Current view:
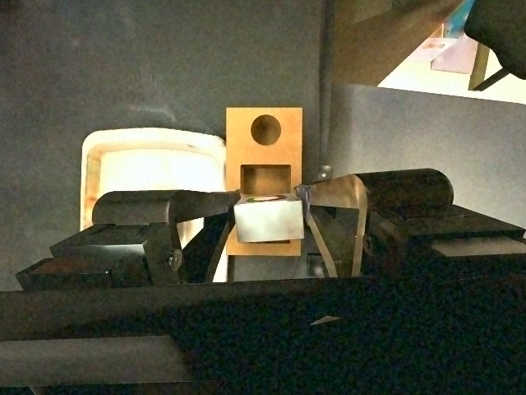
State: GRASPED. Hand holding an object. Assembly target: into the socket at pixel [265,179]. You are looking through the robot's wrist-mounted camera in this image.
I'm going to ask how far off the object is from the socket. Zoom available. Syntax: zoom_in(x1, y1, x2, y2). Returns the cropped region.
zoom_in(220, 100, 390, 270)
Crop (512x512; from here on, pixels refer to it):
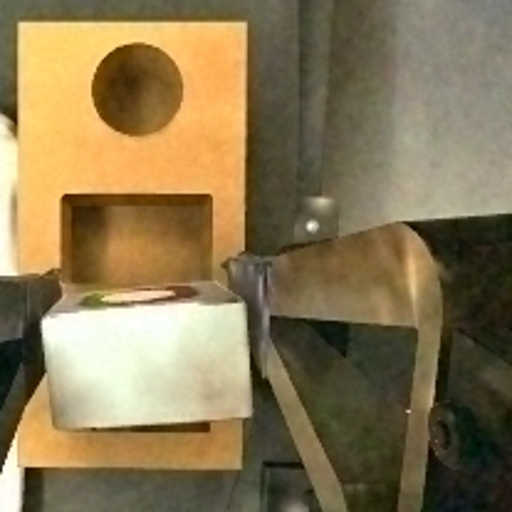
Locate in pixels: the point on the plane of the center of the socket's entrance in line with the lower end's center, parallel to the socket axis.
(143, 325)
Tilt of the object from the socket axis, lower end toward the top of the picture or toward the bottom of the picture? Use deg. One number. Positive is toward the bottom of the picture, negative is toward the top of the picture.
-6
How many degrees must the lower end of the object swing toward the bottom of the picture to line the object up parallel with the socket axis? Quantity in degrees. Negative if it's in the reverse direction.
+6
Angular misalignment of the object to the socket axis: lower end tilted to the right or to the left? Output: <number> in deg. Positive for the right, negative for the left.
+1
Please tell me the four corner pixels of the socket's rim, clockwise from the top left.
(60, 193), (213, 193), (212, 286), (60, 284)
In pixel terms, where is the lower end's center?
(143, 328)
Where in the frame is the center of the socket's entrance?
(136, 239)
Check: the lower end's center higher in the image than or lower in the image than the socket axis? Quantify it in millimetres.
lower, 23 mm
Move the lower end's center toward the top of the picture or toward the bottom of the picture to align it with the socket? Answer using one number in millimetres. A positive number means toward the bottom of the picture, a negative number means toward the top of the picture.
-23
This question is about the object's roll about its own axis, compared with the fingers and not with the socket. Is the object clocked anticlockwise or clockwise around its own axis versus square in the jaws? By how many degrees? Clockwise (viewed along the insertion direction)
anticlockwise, 2 degrees
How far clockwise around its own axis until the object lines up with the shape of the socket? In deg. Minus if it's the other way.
+5
